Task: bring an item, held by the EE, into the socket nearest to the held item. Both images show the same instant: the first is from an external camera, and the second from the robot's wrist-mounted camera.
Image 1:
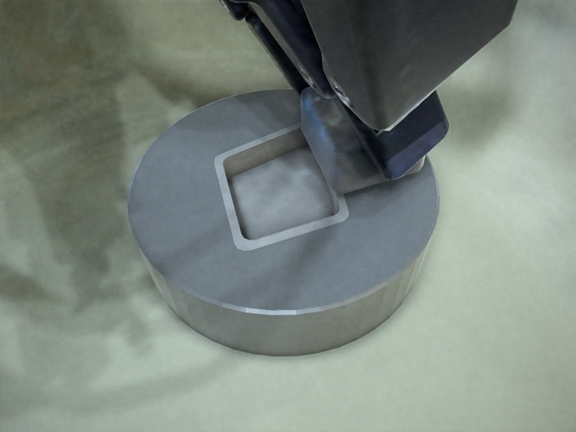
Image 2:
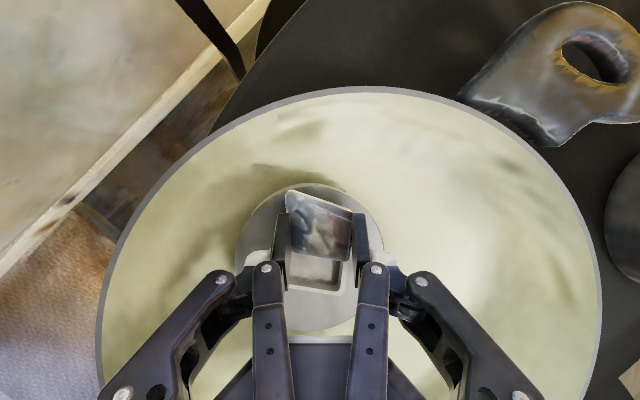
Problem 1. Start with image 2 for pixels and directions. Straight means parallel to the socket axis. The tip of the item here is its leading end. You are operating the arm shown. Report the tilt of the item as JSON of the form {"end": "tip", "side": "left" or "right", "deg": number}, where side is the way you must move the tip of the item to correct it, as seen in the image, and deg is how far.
{"end": "tip", "side": "left", "deg": 3}
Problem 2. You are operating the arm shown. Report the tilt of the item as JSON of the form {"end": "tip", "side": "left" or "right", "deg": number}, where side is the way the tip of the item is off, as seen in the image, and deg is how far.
{"end": "tip", "side": "right", "deg": 3}
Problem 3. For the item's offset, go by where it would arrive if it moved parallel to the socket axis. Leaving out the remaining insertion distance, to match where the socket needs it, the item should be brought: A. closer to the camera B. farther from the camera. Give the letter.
B
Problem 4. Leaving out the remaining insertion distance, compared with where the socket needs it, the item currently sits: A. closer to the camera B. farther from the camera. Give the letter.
A
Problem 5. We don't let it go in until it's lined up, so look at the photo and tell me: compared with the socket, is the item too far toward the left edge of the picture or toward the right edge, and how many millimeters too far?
Toward the right edge, 9.7 mm
